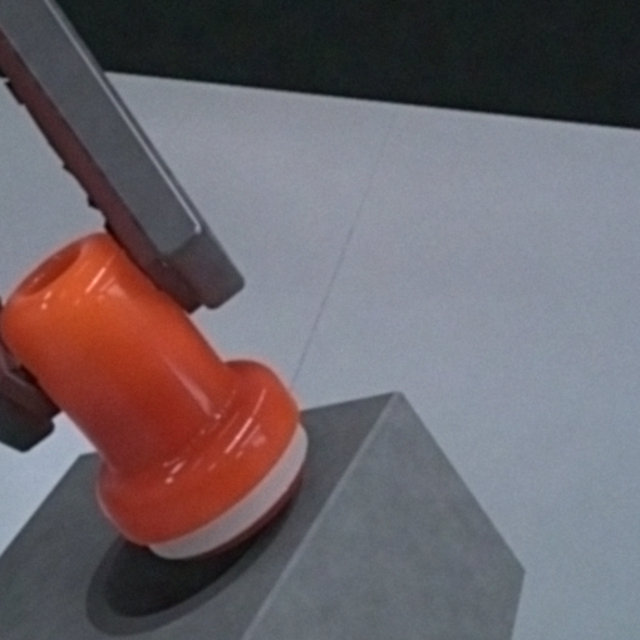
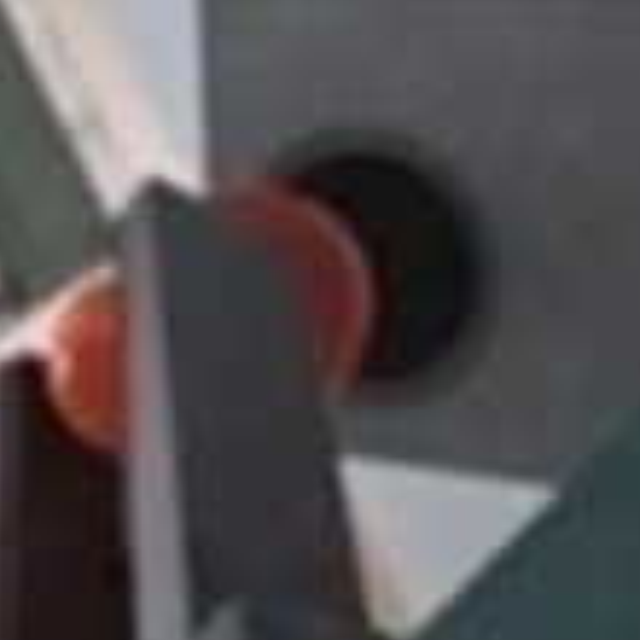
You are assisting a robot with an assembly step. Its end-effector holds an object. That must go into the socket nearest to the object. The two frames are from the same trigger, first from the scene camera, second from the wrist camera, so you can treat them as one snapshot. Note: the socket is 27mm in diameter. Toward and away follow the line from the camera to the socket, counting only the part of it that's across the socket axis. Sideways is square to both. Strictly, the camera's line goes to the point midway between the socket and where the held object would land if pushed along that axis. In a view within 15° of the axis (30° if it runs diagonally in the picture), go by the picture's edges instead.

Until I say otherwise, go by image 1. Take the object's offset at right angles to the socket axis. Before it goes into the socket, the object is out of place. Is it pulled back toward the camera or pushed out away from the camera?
Pulled back

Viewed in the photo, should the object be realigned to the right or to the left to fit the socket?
Left

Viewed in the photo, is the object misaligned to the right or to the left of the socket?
Right
